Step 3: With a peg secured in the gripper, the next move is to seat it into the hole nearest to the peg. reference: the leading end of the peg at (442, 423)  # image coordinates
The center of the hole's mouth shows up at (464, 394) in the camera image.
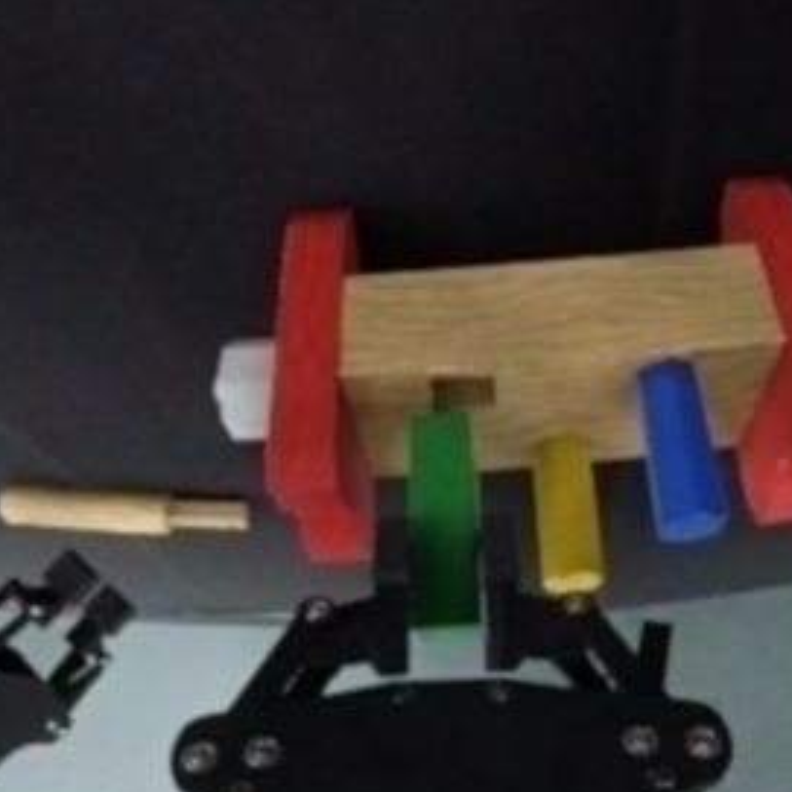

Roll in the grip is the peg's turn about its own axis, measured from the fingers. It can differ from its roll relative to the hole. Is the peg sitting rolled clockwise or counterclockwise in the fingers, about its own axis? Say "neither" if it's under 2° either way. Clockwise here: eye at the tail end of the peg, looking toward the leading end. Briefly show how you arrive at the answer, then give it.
Across its leading end, its midline runs from (413, 426) to (472, 420)
Square in the fingers, that would run from (412, 424) to (472, 422)
So it's rolled about 9° counterclockwise
Answer: Counterclockwise

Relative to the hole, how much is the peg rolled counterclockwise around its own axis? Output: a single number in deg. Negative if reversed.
4

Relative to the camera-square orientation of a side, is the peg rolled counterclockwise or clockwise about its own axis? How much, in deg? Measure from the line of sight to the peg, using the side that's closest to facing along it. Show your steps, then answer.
Across its leading end, its midline runs from (413, 426) to (472, 420)
Square to the camera, that would run from (412, 424) to (472, 422)
So it's rolled about 8° counterclockwise
Answer: Counterclockwise, 8°

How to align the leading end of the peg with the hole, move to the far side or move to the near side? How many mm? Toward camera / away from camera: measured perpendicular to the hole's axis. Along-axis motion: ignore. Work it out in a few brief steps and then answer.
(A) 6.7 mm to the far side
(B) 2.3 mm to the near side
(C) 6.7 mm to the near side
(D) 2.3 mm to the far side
Leading end at (442, 423), hole at (464, 394)
Gap along the axis ≈ 4.3 mm
Pushed straight in, it lands at (442, 408)
Its miss has a component of 13.1 px to the far side
Scale that way ≈ 1.96 px/mm
Offset = 13.1 / 1.96 = 6.7 mm
Answer: C

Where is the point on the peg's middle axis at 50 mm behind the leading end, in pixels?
(448, 618)

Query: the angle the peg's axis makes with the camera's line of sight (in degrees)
63°

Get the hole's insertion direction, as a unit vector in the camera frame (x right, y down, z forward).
[0.00, -0.75, 0.66]

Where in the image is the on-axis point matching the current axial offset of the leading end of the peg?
(465, 409)

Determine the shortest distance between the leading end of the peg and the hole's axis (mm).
8.7 mm

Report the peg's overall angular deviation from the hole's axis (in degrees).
1°
